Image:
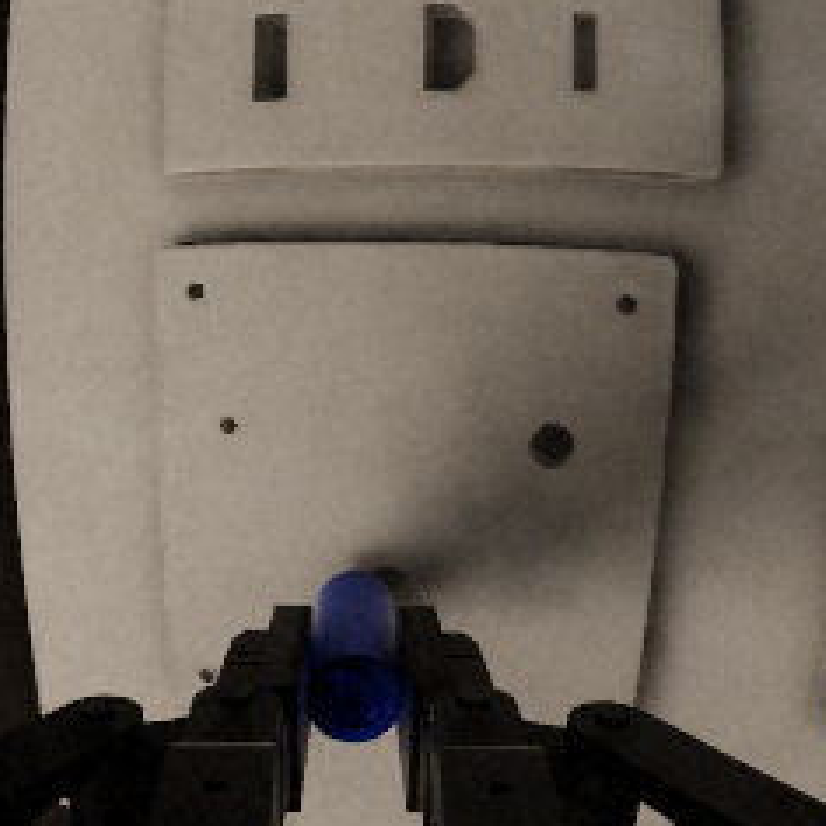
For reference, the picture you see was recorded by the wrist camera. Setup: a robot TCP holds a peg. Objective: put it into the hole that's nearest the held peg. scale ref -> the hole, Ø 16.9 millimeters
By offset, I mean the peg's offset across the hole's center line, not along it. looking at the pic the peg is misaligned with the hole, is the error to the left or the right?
to the left
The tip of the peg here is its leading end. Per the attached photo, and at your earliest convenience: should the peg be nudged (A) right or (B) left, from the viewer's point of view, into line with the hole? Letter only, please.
A
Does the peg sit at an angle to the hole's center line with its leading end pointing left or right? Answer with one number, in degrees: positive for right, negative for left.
-15
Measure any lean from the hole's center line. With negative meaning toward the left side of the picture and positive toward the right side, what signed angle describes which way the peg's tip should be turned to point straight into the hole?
+15°
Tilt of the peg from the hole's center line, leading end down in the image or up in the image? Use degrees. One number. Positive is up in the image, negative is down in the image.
-2
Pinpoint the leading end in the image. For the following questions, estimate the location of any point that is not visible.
(355, 605)
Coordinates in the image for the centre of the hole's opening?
(390, 605)
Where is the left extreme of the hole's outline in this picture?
(352, 602)
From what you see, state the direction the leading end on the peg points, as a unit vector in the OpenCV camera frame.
[0.00, -0.24, 0.97]
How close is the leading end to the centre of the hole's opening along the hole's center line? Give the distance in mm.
3 mm
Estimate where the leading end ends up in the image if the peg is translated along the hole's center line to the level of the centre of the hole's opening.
(358, 600)
